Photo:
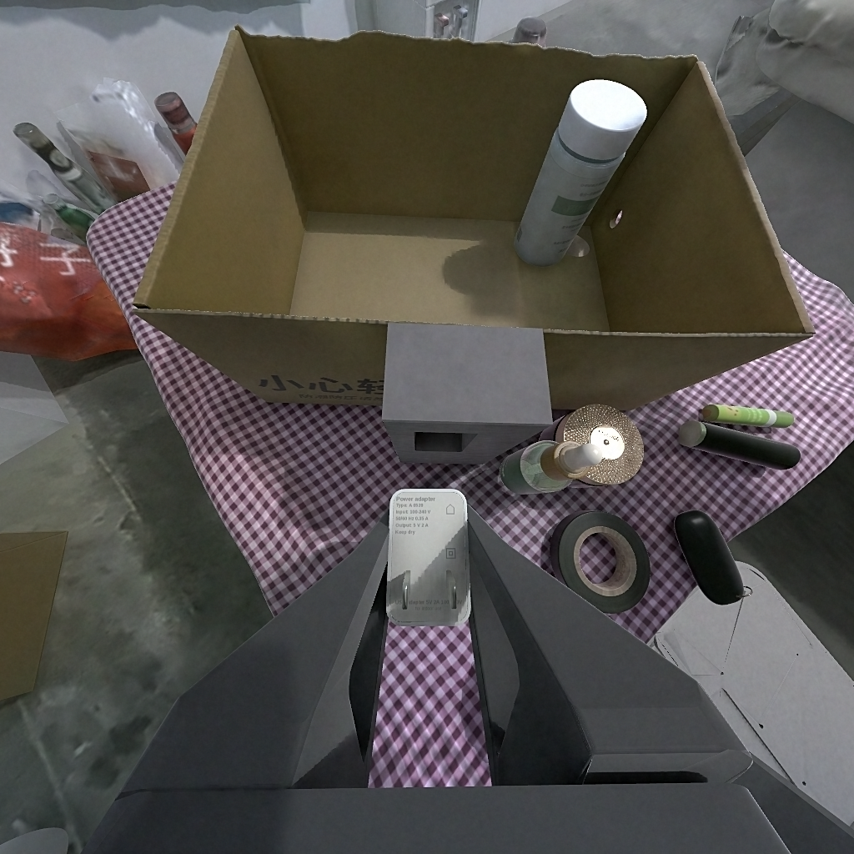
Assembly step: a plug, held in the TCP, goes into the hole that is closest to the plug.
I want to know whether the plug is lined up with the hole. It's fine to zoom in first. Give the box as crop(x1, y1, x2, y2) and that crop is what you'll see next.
crop(290, 260, 630, 600)
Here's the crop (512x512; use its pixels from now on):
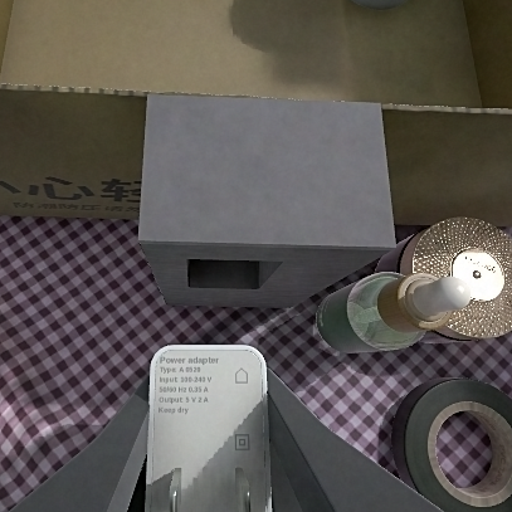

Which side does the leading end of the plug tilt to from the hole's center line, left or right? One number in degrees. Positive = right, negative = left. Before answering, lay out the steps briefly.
Leading end at (207, 349)
30 mm back along its center line: (207, 469)
If it were straight, that would be at (204, 469)
The difference has a component of 2.2 px right
At about 3.89 px/mm, that's 2.2 / 3.89 = 0.6 mm
Its rear end leans asin(0.6 / 30) = 1° that way, so its leading end points left
So: -1

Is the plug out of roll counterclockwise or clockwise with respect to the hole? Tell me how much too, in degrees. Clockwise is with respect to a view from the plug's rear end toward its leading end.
1° counterclockwise

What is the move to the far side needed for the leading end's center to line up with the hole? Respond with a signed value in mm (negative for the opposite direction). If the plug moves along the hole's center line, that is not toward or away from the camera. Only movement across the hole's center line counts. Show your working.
Leading end at (207, 349), hole at (228, 276)
Gap along the axis ≈ 24.3 mm
Pushed straight in, it lands at (208, 263)
Its miss has a component of 12.4 px to the near side
Scale that way ≈ 0.7 px/mm
Offset = 12.4 / 0.7 = 17.7 mm
So: 17.7
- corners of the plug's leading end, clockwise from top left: (157, 344), (259, 344), (241, 352), (170, 352)
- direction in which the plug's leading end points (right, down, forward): [0.00, -0.96, 0.28]
